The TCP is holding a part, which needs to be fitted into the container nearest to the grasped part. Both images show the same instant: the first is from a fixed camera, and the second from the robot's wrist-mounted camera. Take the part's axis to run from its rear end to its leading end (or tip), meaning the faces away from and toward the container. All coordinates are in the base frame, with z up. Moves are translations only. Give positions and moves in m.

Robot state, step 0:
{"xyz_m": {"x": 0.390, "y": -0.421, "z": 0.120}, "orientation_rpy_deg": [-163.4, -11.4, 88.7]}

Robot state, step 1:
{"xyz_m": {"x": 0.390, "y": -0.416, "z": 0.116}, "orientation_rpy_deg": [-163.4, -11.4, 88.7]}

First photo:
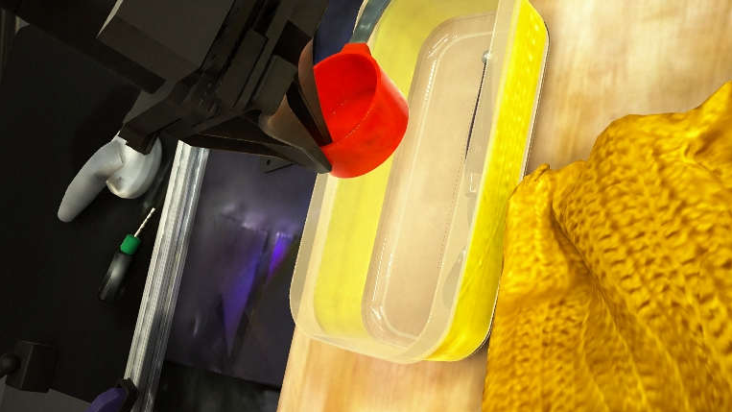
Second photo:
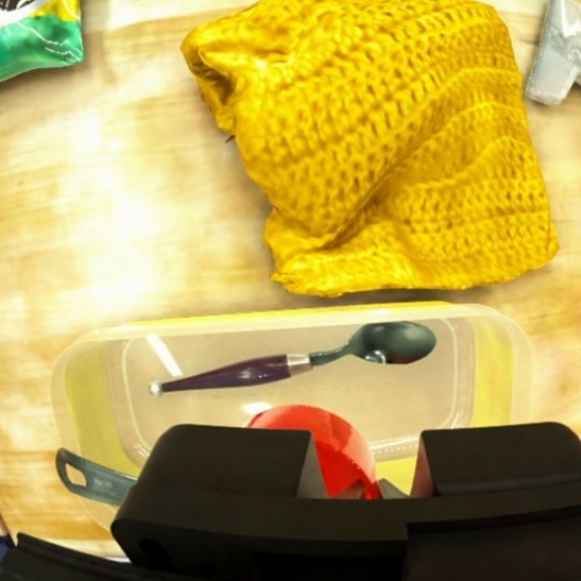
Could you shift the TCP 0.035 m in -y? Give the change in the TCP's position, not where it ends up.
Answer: {"x": 0.000, "y": -0.035, "z": 0.000}
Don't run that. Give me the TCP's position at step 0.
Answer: {"x": 0.390, "y": -0.421, "z": 0.120}
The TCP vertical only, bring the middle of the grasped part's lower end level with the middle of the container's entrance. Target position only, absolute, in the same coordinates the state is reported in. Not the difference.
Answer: {"x": 0.390, "y": -0.416, "z": 0.090}
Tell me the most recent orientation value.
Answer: [-163.4, -11.4, 88.7]
